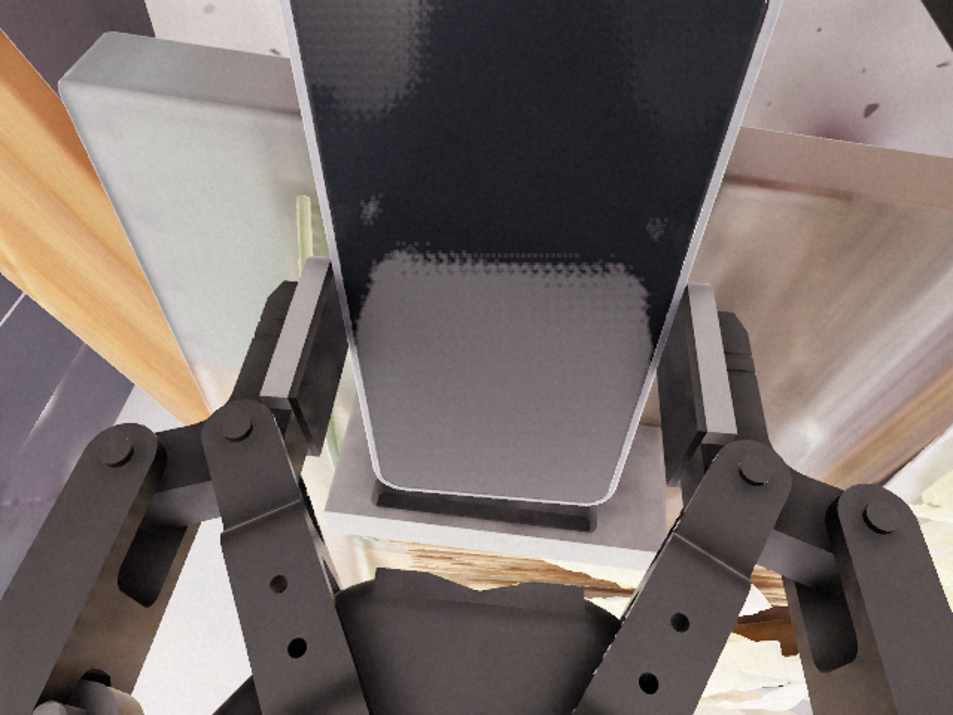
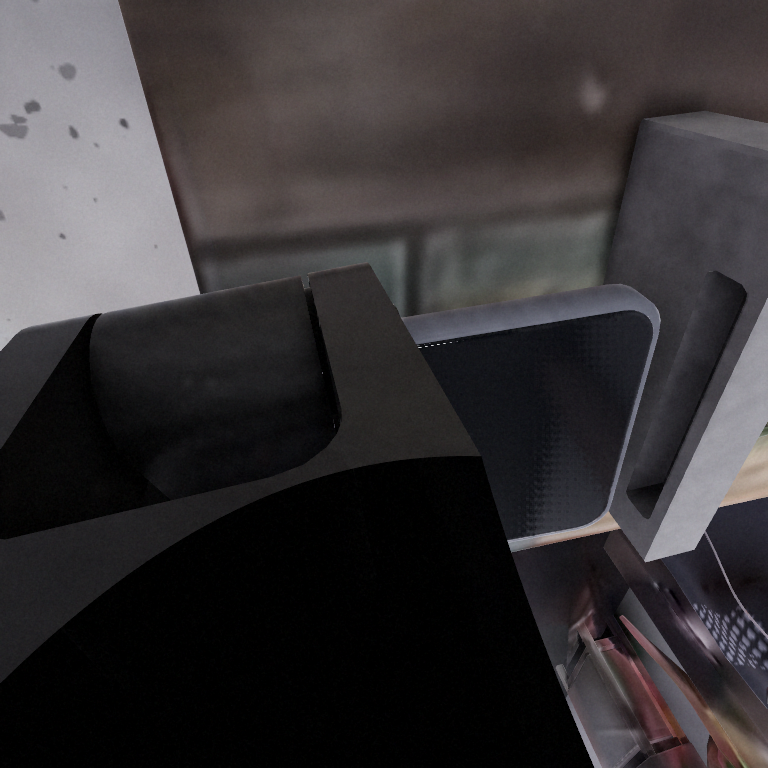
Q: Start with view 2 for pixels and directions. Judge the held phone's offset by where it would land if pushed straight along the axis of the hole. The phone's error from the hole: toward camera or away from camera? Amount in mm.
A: Toward camera, 1.7 mm.
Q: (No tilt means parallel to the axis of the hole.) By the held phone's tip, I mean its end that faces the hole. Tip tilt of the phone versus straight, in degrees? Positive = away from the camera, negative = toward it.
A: -4°
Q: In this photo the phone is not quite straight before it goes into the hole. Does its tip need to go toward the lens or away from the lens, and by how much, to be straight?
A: Away from the lens, 4°
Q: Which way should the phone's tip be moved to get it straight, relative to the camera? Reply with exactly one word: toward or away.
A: away
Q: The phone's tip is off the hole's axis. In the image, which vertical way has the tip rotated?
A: Down
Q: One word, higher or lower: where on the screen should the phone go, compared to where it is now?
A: lower
